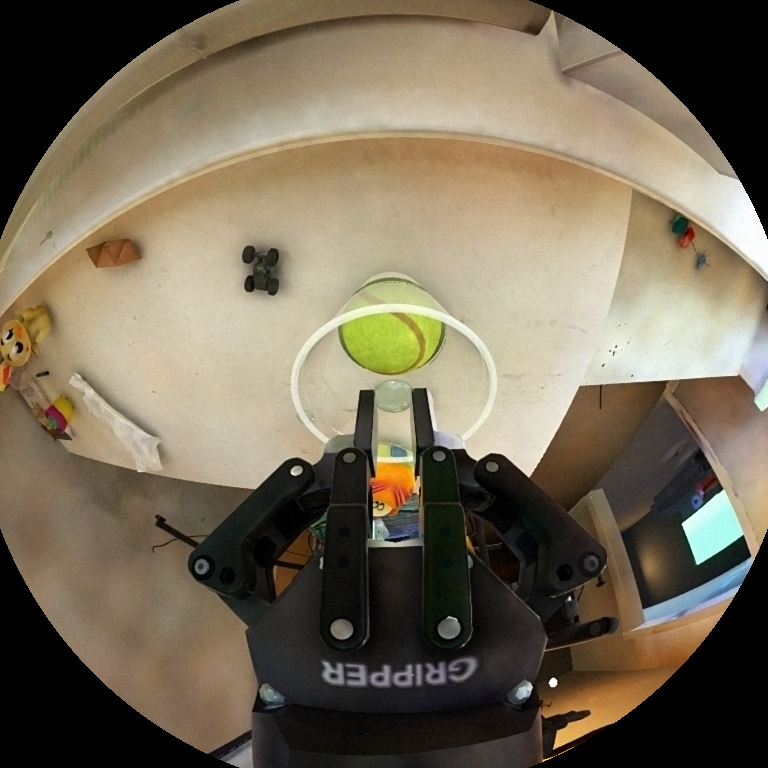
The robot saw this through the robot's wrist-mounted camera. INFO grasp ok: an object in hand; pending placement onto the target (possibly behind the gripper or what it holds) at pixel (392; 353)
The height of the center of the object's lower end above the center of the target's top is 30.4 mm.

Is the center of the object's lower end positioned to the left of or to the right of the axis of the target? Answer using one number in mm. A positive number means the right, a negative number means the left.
-0.3
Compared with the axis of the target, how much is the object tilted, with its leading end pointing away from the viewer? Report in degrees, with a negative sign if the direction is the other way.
-5
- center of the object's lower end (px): (393, 391)
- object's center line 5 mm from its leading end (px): (393, 399)
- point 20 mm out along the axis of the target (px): (393, 375)
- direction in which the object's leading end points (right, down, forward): [0.01, -0.71, 0.71]
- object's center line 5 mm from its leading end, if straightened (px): (394, 398)
